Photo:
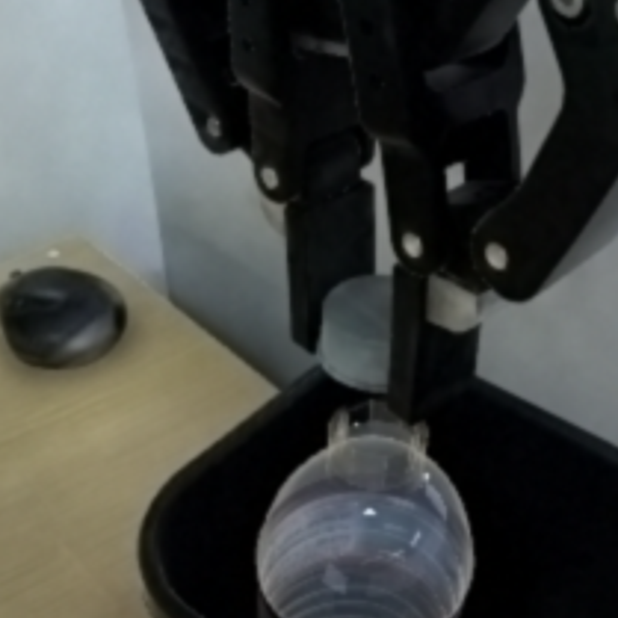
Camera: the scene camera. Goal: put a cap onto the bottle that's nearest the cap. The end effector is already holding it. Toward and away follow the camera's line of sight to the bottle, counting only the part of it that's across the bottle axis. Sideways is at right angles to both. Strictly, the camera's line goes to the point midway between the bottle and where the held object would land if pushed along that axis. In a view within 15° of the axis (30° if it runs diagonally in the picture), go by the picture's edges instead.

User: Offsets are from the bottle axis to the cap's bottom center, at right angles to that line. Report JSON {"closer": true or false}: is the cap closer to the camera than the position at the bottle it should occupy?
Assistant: {"closer": true}

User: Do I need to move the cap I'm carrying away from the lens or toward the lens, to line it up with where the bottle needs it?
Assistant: I need to move it away from the lens.

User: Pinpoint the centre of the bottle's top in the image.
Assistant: [378, 428]

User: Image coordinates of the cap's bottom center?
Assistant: [381, 351]

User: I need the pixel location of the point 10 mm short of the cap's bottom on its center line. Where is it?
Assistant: [383, 314]

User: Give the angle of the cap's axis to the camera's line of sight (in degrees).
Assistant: 54°

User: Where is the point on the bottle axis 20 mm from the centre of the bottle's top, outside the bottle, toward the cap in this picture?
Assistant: [383, 364]

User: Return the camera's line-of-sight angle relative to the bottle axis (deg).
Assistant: 48°

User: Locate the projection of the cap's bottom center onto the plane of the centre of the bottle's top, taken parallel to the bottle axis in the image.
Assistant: [374, 446]

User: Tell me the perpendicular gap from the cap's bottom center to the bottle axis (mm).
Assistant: 6.4 mm
